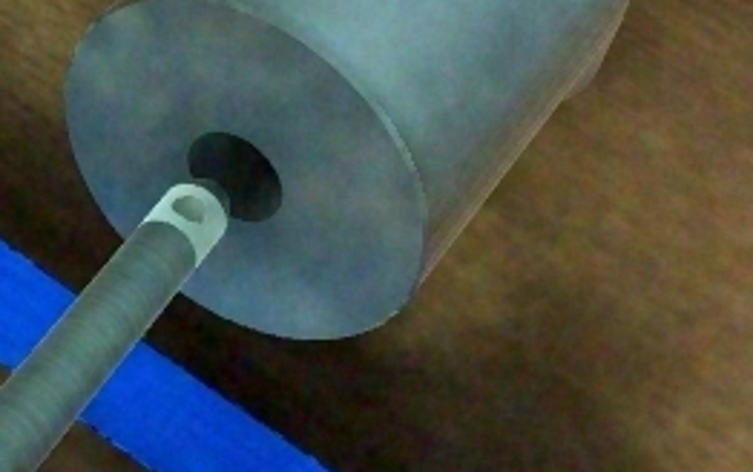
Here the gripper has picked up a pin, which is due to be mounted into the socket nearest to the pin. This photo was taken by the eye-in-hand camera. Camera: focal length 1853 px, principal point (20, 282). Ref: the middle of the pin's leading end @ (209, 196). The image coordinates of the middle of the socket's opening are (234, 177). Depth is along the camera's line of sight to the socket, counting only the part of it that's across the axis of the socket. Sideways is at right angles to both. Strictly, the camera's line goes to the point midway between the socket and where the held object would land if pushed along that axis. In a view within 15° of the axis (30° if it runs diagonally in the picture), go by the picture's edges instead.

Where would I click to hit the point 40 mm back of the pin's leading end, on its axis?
(17, 429)

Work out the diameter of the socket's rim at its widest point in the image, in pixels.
109 px

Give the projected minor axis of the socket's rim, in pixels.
71 px

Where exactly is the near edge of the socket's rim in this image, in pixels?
(259, 150)

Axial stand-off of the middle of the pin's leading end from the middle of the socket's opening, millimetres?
4.1 mm

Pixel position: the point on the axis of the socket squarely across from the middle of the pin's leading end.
(213, 200)

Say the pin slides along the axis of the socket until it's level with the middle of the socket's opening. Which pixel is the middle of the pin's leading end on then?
(229, 173)

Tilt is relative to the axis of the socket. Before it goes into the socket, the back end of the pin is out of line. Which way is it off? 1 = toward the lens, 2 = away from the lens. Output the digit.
1

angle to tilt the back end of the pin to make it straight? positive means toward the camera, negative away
-9°

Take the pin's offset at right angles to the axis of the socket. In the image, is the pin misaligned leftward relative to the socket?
Yes

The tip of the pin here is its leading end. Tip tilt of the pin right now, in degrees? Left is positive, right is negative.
+2°
